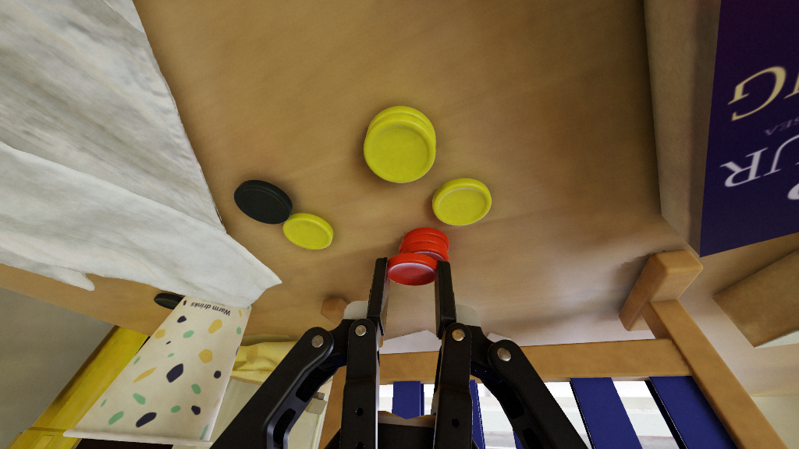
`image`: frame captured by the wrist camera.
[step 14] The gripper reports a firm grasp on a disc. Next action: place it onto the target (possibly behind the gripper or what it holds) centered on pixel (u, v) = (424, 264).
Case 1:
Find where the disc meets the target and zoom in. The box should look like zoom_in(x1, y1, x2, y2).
zoom_in(350, 180, 500, 330)
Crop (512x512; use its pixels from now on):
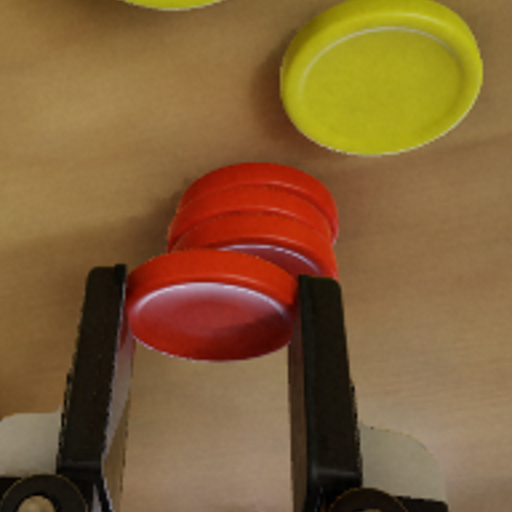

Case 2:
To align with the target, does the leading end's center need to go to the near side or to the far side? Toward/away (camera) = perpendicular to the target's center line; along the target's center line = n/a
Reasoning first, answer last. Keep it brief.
Leading end at (211, 294), target at (252, 288)
Gap along the axis ≈ 6.7 mm
Pushed straight on, it lands at (212, 263)
Its miss has a component of 24.2 px to the near side
Scale that way ≈ 3.11 px/mm
Offset = 24.2 / 3.11 = 7.8 mm
Final answer: far side

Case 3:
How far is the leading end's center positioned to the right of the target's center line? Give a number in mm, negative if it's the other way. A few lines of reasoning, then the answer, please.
Leading end at (211, 294), target at (252, 288)
Gap along the axis ≈ 6.7 mm
Pushed straight on, it lands at (212, 263)
Its miss has a component of 40.3 px left
Scale that way ≈ 5.45 px/mm
Offset = 40.3 / 5.45 = 7.4 mm
Final answer: -7.4

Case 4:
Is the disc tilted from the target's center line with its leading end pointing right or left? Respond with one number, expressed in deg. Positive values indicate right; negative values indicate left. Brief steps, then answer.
Leading end at (211, 294)
10 mm back along its center line: (209, 347)
If it were straight, that would be at (210, 345)
The difference has a component of 0.8 px left
At about 5.95 px/mm, that's 0.8 / 5.95 = 0.1 mm
Its tail end leans asin(0.1 / 10) = 1° that way, so its leading end points right
Final answer: 1

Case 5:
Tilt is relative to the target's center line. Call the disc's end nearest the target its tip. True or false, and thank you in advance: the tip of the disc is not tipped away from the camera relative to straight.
True

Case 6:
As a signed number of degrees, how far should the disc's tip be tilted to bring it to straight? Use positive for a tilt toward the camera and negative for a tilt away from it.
-4°

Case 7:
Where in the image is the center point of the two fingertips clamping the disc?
(210, 299)

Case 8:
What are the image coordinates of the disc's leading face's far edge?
(212, 336)

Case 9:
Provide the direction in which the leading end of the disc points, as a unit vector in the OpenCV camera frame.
[0.07, -0.78, 0.62]
